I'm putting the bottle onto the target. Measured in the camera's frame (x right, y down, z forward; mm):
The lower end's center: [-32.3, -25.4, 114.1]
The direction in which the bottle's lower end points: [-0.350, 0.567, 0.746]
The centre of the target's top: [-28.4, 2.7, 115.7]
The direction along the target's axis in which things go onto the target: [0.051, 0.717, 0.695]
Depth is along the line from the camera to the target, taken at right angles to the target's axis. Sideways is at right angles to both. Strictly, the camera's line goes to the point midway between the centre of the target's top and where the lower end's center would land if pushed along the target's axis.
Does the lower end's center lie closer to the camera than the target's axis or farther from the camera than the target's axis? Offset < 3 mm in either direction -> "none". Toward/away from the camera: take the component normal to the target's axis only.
Farther

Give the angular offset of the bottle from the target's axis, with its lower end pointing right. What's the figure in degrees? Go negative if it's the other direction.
-19

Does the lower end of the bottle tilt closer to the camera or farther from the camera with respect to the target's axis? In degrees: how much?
17° farther

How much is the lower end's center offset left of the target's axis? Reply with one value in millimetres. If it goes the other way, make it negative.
-4
